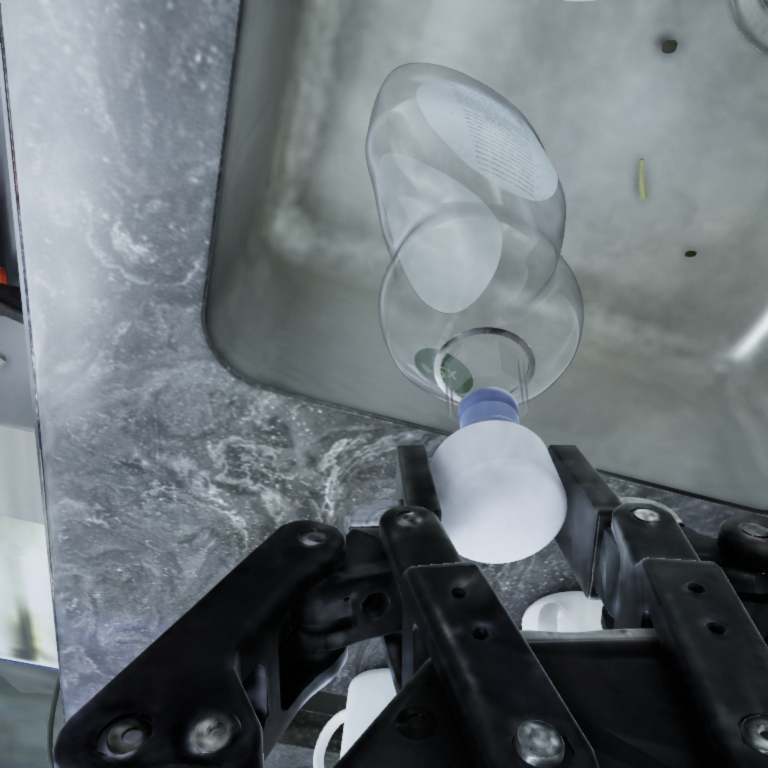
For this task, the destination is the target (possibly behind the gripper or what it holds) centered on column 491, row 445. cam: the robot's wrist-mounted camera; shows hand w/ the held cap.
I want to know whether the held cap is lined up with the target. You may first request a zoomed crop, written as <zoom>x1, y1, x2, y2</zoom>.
<zoom>390, 370, 620, 600</zoom>
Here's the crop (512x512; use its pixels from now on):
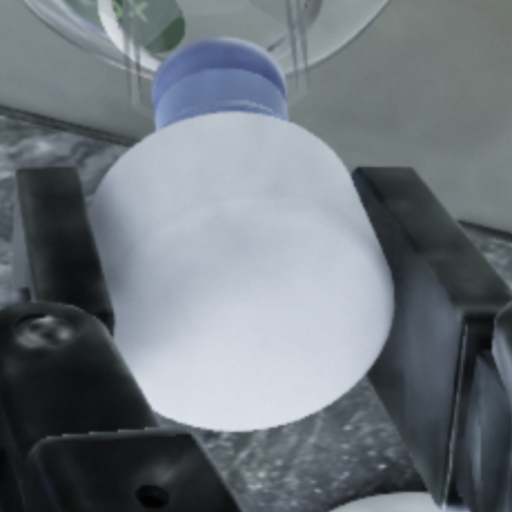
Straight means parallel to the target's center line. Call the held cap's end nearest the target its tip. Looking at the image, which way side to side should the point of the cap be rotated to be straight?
Right
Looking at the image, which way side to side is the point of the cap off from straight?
Left
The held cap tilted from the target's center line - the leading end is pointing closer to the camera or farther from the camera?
Farther
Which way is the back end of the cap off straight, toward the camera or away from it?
Toward the camera, by 13°.
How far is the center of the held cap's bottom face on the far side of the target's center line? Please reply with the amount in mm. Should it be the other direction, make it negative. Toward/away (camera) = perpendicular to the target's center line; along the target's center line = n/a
-3.8
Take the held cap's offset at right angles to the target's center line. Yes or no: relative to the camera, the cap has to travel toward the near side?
No
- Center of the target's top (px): (226, 168)
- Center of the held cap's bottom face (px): (220, 228)
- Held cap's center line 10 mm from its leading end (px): (237, 281)
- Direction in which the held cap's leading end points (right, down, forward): [-0.03, -0.46, 0.89]
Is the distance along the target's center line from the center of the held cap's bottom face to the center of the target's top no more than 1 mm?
No
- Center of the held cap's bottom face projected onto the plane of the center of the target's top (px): (213, 148)
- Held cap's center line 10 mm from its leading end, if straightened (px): (226, 296)
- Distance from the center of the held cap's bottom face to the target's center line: 4.0 mm
